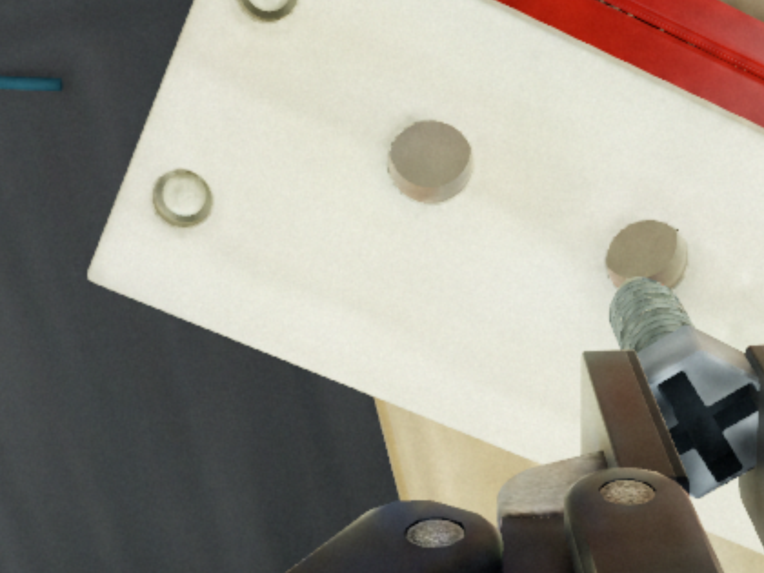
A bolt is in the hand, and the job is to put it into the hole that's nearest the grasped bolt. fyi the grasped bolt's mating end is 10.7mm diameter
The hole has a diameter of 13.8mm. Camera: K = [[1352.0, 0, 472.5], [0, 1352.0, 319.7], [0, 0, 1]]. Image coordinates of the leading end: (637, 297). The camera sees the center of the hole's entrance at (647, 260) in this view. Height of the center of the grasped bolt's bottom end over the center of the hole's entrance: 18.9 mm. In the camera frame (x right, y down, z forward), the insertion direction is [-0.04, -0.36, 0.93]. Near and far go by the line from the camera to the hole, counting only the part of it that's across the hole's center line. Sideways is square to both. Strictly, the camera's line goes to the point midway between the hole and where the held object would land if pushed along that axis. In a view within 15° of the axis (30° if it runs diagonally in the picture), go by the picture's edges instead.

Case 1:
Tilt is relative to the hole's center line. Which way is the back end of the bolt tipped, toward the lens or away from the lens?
Toward the lens
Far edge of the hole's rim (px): (663, 294)
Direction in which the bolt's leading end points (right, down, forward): [-0.03, -0.32, 0.95]
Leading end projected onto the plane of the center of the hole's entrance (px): (619, 259)
